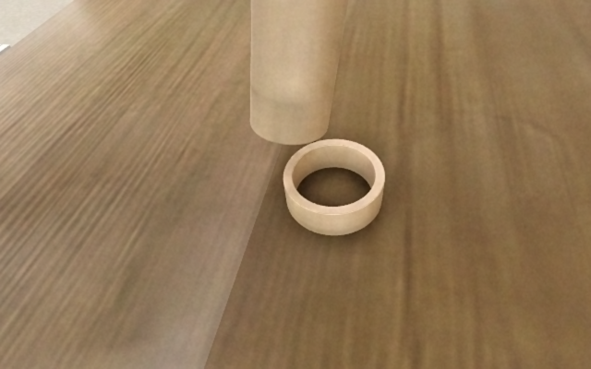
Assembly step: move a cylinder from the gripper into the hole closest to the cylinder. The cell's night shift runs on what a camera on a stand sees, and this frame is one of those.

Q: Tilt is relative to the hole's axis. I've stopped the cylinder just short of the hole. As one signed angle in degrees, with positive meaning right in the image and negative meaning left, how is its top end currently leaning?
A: 9°
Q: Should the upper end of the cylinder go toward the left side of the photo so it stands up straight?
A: Yes
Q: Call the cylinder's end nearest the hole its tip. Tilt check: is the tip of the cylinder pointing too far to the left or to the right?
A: left
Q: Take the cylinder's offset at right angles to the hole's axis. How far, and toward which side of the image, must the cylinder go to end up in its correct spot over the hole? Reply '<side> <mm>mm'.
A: right 15.9mm
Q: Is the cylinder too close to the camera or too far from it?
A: Too far
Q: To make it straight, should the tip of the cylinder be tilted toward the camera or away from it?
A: The tip should be tilted 8° away from the camera.
